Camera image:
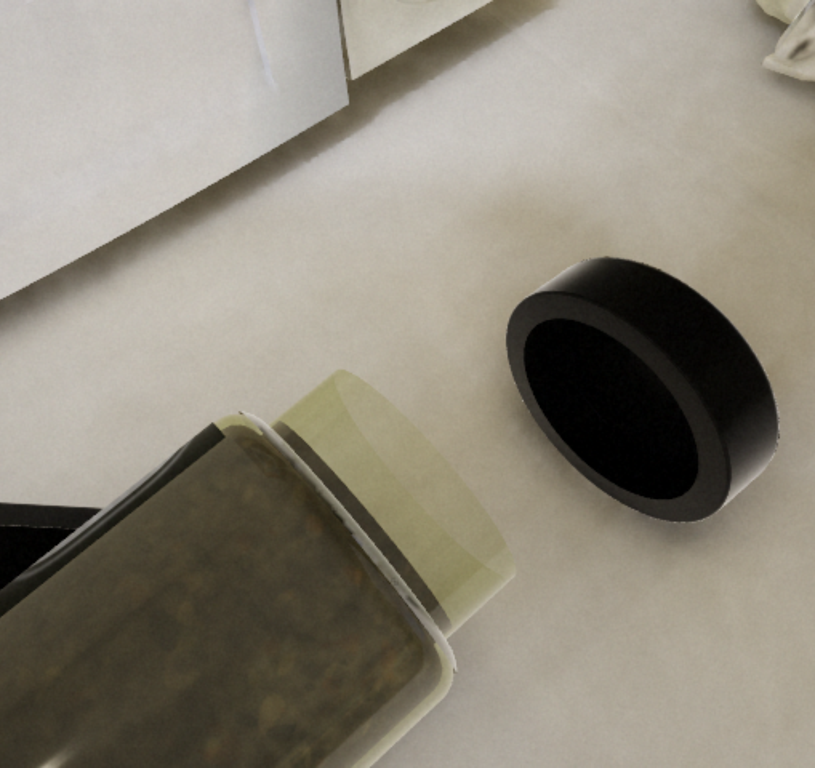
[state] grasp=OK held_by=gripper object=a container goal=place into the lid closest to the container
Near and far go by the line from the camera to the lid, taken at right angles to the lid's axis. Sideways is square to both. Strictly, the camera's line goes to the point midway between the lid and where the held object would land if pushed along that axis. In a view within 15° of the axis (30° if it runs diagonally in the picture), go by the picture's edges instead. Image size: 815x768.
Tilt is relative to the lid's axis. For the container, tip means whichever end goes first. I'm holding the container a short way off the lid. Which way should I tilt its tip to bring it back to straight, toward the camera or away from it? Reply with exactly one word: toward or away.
away
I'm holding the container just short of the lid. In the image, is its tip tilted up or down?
Up
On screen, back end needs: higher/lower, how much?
Higher, 3.7°
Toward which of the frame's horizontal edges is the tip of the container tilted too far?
Toward the top edge
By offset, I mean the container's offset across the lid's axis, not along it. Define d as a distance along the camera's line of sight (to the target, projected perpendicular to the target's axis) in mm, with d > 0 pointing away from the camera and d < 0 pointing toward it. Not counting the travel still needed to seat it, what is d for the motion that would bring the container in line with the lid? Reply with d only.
16.8
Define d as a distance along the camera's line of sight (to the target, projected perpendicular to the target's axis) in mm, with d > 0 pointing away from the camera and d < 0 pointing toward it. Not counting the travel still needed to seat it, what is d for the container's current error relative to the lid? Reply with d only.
-16.8
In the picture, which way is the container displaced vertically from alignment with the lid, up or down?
Up
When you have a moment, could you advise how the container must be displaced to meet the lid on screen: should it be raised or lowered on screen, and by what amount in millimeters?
Lowered, 8.7 mm
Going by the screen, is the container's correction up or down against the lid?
The correction is down on the screen.
